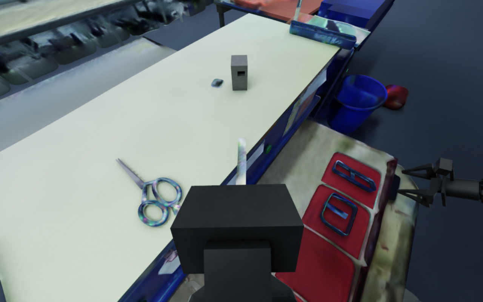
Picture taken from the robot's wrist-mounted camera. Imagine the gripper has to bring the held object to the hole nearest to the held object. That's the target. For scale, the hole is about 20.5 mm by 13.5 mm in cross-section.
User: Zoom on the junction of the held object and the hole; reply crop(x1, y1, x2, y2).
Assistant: crop(190, 50, 340, 200)
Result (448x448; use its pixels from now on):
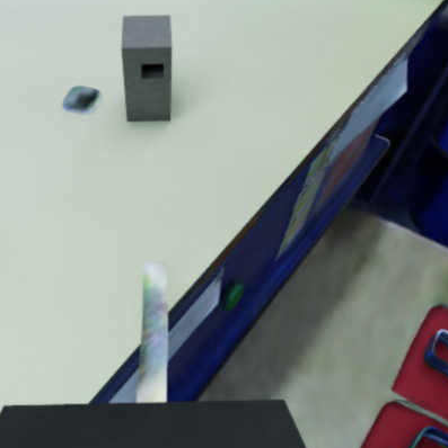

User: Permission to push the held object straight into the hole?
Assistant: No. Tilt the held object's tail end 13.7 deg further from the camera, pivoting on its leading end. Roll it 6.1 deg anticlockwise, as seen from its tail end. Move the held object 5.4 mm nearer to the camera. Then push it straight in.

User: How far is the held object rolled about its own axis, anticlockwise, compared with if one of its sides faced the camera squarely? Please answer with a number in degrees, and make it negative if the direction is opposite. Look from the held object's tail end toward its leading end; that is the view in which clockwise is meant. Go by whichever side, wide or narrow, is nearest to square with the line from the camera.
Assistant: -6.0

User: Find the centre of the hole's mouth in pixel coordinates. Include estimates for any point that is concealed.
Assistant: (152, 71)

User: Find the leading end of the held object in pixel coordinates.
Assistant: (154, 265)

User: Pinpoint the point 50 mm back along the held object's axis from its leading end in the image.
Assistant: (155, 319)

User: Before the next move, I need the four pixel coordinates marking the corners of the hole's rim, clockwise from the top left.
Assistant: (141, 64), (163, 64), (163, 78), (141, 78)

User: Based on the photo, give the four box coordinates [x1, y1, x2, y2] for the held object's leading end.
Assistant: [142, 260, 165, 270]

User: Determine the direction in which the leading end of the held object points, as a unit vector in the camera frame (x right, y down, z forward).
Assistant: [-0.01, -0.71, 0.71]

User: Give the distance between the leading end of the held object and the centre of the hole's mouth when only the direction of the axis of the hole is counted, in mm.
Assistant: 216.2 mm

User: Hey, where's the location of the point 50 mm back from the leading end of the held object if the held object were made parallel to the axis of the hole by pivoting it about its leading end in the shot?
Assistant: (154, 330)

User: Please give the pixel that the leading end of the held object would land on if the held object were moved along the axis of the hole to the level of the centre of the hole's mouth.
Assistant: (152, 76)

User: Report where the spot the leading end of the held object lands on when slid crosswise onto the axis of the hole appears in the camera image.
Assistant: (154, 260)
